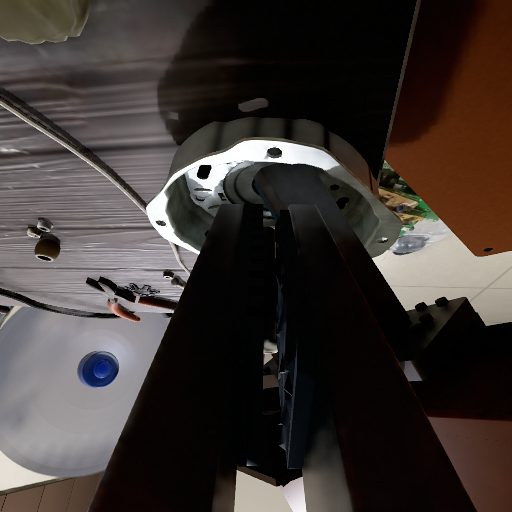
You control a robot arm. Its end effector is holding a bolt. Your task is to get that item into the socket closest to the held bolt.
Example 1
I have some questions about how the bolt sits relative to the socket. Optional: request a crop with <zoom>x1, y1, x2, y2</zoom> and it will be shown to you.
<zoom>90, 70, 380, 360</zoom>
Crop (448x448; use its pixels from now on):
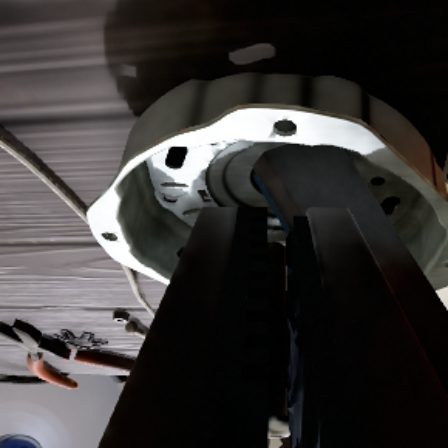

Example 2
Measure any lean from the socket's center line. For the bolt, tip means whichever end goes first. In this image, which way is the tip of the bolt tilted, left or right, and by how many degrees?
Left, 4.6 degrees

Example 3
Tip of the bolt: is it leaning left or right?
Left.

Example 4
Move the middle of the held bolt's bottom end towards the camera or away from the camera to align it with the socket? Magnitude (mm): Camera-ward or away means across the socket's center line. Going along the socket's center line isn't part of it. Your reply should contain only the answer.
away, 1.9 mm

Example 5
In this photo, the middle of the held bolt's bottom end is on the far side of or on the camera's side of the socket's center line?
camera's side

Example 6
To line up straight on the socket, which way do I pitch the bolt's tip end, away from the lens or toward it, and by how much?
Away from the lens, 4.6°

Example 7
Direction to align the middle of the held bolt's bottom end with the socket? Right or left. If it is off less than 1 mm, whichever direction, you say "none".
none
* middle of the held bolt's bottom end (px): (273, 245)
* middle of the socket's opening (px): (285, 128)
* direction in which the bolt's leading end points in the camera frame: [0.01, -0.94, 0.35]
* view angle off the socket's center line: 47.8°
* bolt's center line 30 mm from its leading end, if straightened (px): (255, 432)
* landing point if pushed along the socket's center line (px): (284, 120)
